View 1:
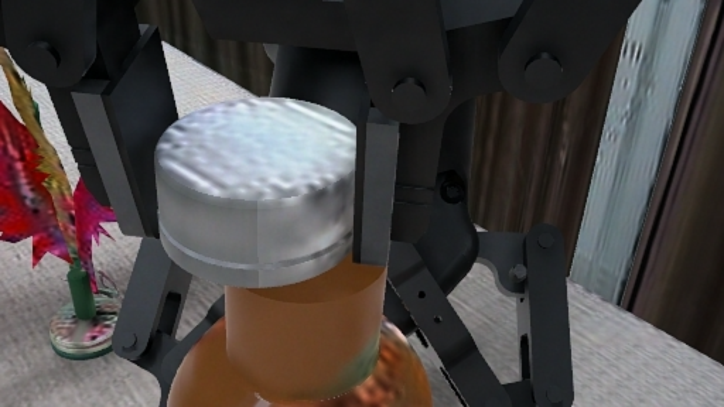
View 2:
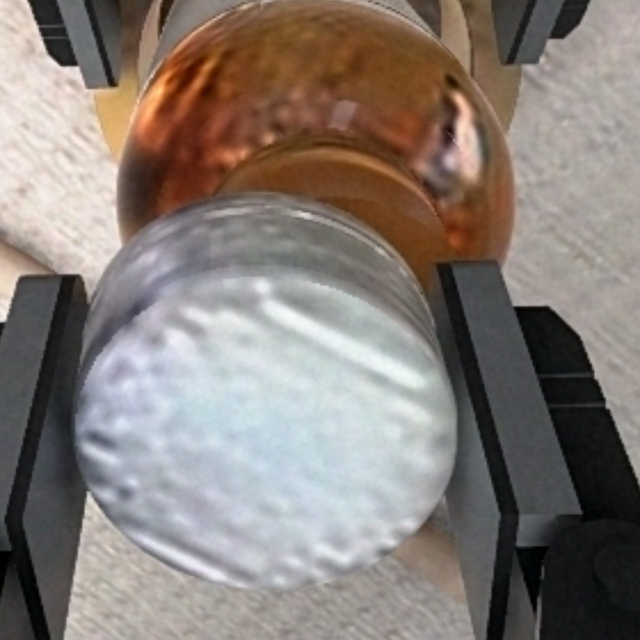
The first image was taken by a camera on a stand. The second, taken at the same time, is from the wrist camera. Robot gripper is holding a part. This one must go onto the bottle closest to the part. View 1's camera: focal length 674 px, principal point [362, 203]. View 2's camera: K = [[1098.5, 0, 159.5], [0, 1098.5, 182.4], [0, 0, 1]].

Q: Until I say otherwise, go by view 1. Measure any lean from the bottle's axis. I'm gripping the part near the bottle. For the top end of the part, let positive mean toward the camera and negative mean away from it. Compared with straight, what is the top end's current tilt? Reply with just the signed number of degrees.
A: 4

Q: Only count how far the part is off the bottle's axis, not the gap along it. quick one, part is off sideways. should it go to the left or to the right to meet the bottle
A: to the right

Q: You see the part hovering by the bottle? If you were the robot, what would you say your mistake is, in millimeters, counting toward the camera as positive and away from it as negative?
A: -3 mm

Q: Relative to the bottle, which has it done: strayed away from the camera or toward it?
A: away

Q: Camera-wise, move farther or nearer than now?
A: Nearer
